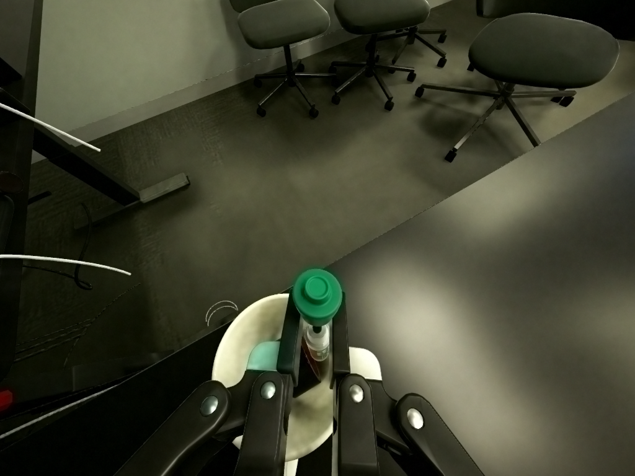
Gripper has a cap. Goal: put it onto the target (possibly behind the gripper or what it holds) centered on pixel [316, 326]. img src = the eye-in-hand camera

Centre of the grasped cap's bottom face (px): [316, 307]
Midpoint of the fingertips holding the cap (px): [317, 300]
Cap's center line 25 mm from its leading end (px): [317, 288]
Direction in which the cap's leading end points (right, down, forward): [-0.01, 0.55, 0.83]
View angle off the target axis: 6°
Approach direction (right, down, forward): [0.07, 0.44, 0.90]
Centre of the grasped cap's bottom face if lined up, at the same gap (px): [312, 322]
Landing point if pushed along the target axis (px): [320, 314]

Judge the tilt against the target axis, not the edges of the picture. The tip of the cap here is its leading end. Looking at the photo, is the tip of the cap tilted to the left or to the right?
To the left.

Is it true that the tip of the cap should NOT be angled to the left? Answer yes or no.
yes

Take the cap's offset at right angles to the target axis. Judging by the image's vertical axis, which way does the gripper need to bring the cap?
Down

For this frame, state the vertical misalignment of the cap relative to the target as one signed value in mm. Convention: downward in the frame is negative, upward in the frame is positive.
+6.3 mm

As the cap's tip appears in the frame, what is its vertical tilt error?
Tip tilted down

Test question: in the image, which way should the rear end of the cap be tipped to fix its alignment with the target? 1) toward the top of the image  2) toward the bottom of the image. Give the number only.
2
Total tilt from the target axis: 9°
